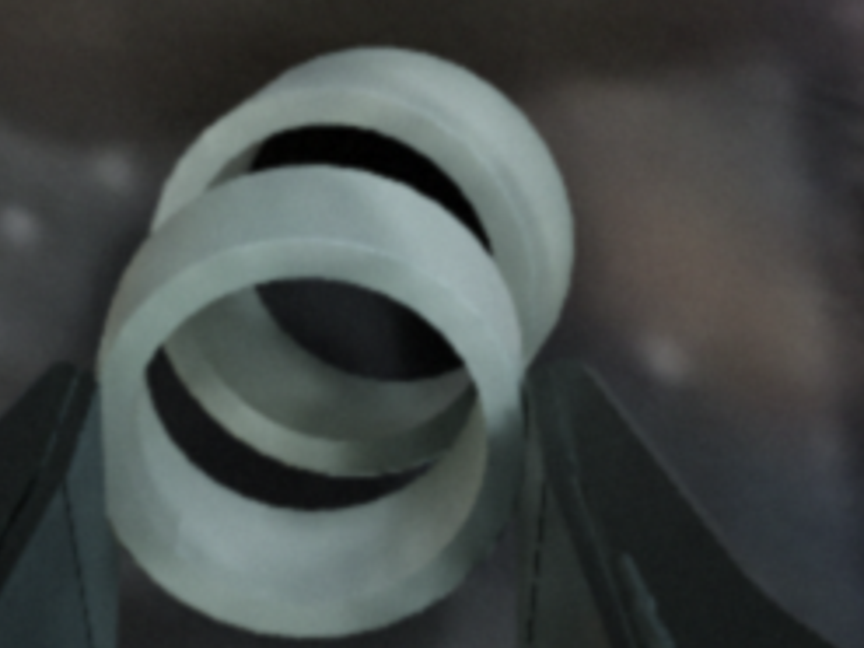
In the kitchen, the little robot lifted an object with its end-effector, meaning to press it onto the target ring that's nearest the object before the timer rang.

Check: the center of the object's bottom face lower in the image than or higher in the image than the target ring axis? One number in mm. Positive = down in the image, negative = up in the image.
2.5
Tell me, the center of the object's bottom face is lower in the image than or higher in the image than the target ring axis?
lower
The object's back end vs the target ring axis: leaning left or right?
right
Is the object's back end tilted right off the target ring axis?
yes
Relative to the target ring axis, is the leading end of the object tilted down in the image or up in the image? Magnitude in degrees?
7° up
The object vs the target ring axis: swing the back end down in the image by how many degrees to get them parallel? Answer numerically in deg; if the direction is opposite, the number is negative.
-7
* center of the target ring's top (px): [337, 284]
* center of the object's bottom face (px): [313, 358]
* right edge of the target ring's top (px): [538, 297]
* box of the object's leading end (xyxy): [103, 163, 521, 546]
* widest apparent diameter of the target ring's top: 406 px
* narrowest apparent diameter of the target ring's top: 377 px
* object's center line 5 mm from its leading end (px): [310, 401]
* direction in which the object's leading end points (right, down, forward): [-0.02, -0.32, 0.95]
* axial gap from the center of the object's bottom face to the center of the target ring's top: 5.1 mm
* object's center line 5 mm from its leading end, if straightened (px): [286, 388]
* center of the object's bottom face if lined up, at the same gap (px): [311, 311]
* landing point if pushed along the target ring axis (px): [339, 330]
